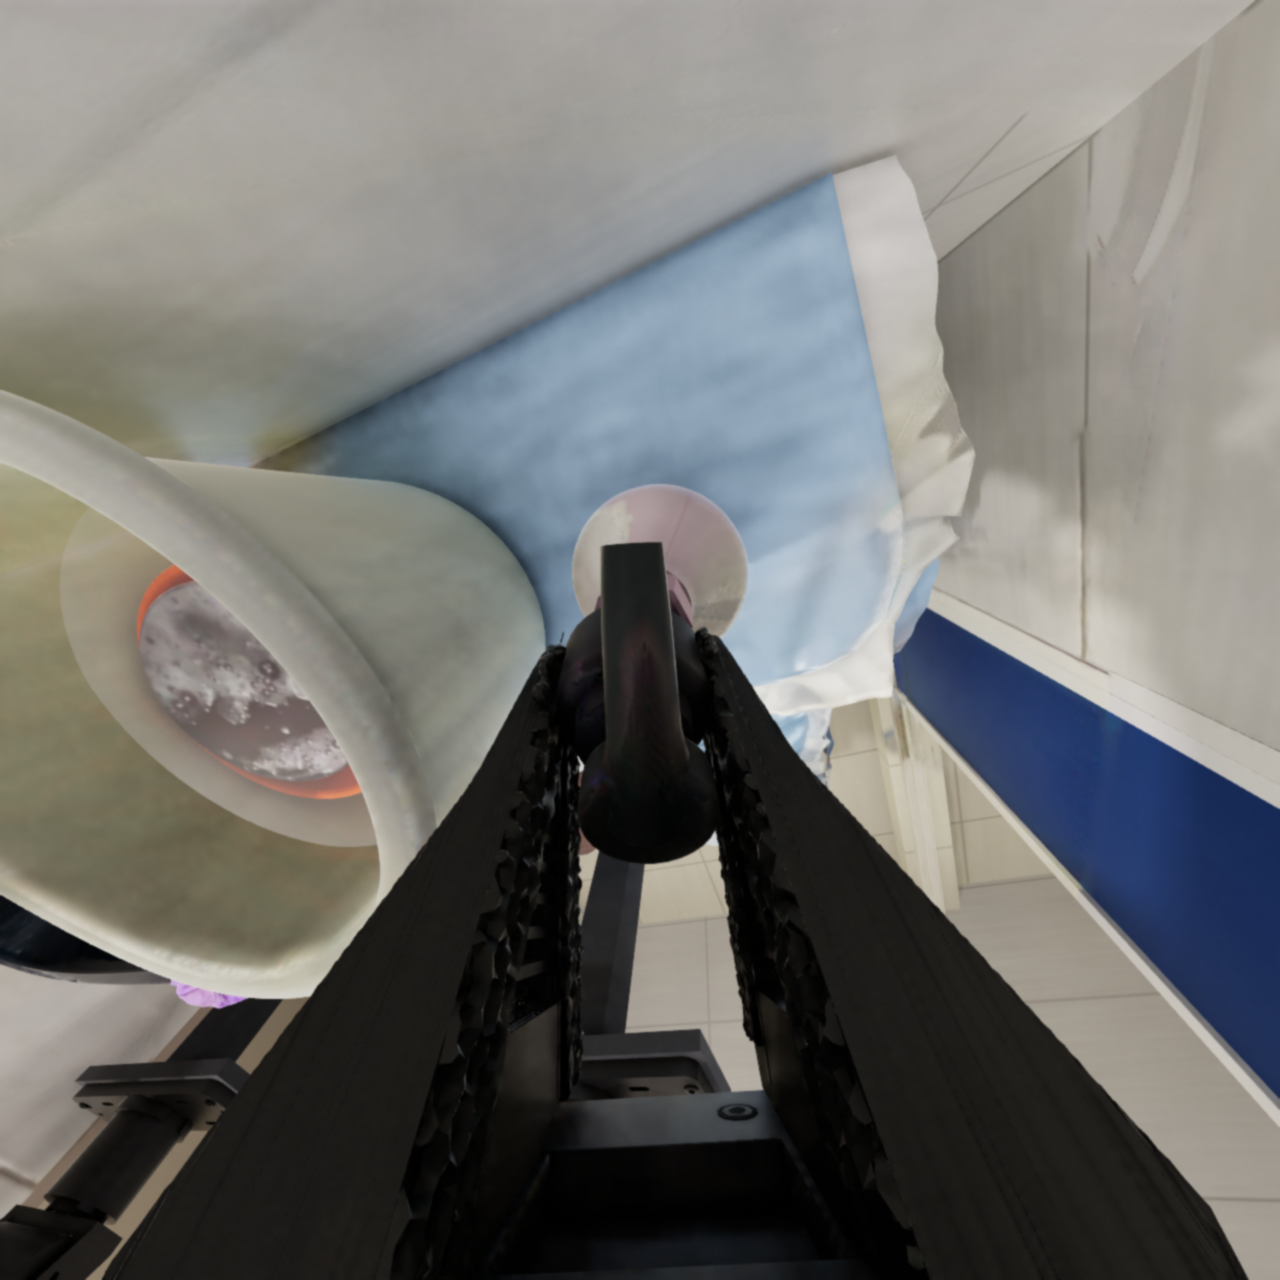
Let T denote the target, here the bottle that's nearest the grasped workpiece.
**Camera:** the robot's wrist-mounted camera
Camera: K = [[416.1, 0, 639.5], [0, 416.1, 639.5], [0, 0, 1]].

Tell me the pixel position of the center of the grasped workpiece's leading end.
(633, 663)
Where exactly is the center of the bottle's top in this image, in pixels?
(639, 630)
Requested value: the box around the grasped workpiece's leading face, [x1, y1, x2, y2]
[564, 600, 702, 717]
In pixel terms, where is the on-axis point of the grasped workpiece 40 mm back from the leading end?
(637, 822)
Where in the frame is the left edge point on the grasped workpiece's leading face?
(564, 649)
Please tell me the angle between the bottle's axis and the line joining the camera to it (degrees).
22.4°
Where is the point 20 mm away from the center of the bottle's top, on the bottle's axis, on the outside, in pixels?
(628, 666)
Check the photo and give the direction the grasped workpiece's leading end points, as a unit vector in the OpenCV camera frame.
[-0.02, -0.50, 0.86]
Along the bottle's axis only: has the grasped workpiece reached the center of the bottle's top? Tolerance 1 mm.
no
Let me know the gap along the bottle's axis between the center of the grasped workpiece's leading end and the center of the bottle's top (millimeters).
11.1 mm
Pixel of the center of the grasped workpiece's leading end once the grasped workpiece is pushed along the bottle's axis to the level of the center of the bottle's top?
(639, 644)
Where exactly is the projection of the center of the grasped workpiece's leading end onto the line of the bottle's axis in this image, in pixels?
(634, 648)
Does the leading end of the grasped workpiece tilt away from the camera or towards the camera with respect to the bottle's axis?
towards
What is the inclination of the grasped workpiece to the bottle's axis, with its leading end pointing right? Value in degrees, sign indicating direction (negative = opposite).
-9.4
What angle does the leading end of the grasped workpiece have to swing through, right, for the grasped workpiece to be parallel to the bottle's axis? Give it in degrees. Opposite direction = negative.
+9.4
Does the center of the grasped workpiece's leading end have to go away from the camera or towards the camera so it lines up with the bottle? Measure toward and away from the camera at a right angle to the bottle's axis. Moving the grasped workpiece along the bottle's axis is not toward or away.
towards
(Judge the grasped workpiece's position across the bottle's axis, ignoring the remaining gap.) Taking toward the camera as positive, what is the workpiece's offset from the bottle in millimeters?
-3.6 mm
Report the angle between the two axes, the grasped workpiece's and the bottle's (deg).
10.7°
